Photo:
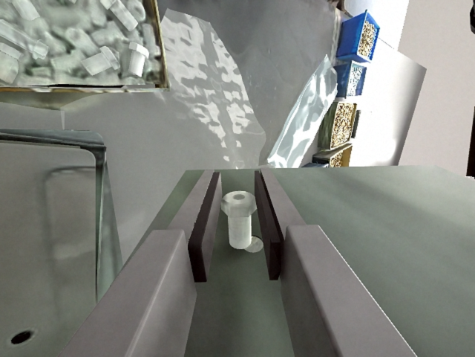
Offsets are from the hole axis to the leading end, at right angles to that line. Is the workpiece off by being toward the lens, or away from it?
Toward the lens, 2.5 mm.

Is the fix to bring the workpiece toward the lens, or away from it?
Away from the lens, 2.5 mm.

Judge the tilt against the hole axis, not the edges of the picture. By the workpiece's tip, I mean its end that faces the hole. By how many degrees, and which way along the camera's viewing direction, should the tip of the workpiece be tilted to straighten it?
8.7° away from the camera

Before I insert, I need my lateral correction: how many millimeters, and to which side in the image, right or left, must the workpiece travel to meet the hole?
6.3 mm, right

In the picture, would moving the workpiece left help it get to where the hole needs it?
No
